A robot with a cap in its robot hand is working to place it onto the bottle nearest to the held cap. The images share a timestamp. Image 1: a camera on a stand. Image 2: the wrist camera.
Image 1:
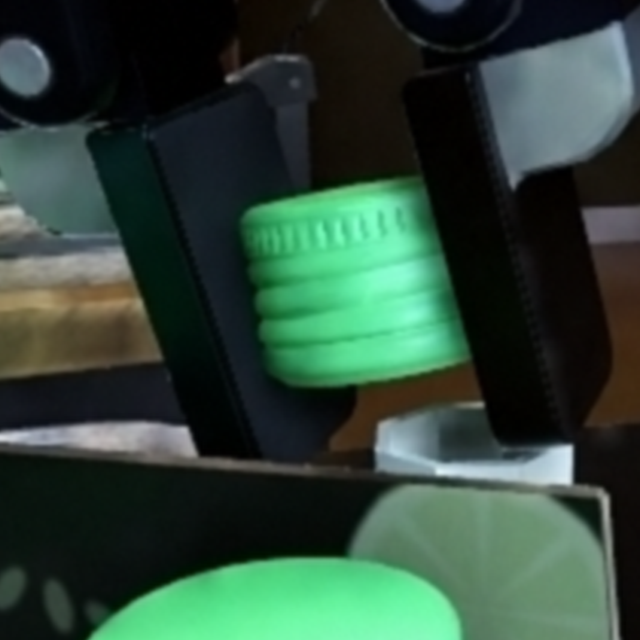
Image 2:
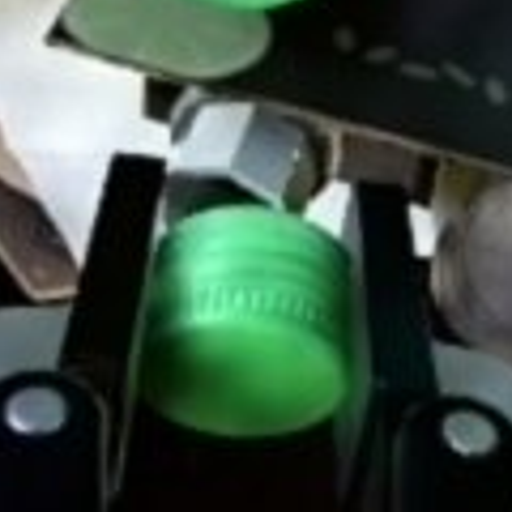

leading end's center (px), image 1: x=404, y=357
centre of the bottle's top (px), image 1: x=473, y=433
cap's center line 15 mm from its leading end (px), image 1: x=375, y=210
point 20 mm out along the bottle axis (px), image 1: x=473, y=243
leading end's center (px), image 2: x=251, y=266
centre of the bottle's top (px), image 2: x=221, y=222
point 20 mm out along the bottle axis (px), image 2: x=173, y=337
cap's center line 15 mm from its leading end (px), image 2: x=245, y=369
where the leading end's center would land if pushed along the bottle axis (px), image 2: x=268, y=220
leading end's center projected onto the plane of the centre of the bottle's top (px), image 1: x=405, y=436

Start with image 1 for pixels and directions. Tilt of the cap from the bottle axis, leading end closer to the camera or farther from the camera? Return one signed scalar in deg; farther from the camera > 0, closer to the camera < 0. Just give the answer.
-8

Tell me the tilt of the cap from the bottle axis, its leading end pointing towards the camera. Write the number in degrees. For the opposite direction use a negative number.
+8

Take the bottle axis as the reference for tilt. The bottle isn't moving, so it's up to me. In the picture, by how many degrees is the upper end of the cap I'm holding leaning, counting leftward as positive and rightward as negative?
10°

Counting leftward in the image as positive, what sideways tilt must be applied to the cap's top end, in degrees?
-10°

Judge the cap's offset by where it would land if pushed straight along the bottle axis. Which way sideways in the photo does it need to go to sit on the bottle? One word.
right

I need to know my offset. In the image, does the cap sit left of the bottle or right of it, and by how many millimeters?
Left of it, 7 mm
